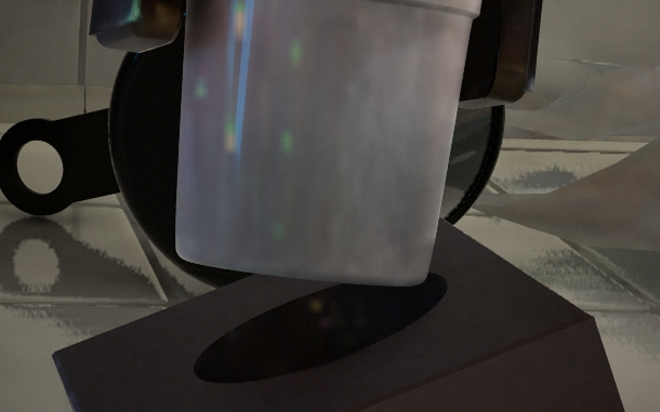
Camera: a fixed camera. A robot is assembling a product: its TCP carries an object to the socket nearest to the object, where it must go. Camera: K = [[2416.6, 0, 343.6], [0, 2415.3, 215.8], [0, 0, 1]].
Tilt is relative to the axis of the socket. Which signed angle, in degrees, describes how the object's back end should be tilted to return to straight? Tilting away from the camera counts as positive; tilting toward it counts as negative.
-10.2°
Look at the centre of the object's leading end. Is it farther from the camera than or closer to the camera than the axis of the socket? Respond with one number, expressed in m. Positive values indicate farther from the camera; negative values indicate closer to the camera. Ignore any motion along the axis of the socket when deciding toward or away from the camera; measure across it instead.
-0.0009
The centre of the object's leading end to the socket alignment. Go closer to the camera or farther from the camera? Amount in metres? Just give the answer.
Farther, 0.0009 m
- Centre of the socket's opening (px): (320, 325)
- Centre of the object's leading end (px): (300, 272)
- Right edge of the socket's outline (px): (446, 280)
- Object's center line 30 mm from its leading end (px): (322, 70)
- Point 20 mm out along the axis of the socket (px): (276, 201)
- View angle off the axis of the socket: 74.8°
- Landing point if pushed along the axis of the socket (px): (319, 327)
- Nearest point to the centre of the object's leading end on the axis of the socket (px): (300, 270)
